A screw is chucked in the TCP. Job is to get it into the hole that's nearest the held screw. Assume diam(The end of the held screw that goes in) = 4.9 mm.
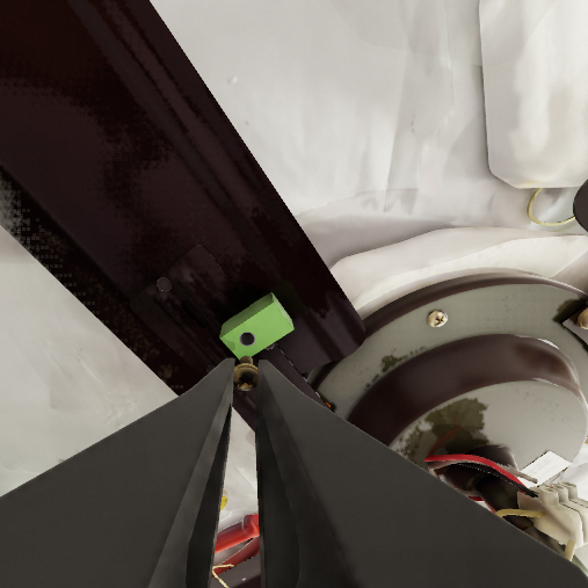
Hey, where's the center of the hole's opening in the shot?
[247, 339]
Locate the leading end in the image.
[246, 360]
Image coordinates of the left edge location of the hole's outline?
[239, 338]
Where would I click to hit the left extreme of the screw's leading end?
[239, 360]
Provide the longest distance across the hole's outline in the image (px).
15 px
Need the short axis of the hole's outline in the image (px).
13 px
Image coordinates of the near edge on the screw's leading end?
[246, 354]
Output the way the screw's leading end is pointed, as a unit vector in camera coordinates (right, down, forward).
[-0.07, -0.45, 0.89]
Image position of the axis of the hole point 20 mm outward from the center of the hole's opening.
[245, 369]
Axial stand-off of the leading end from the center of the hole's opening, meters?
0.007 m
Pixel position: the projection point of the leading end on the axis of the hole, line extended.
[246, 348]
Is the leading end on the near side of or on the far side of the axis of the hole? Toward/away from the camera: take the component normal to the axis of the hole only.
Far side
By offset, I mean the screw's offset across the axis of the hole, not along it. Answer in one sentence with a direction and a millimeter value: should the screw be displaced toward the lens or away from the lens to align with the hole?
It should be displaced 5 mm toward the lens.
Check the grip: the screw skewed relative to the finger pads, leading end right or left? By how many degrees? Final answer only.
0°
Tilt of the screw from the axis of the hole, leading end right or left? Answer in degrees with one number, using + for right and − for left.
0
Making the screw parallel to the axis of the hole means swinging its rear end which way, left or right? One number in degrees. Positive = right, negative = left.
0
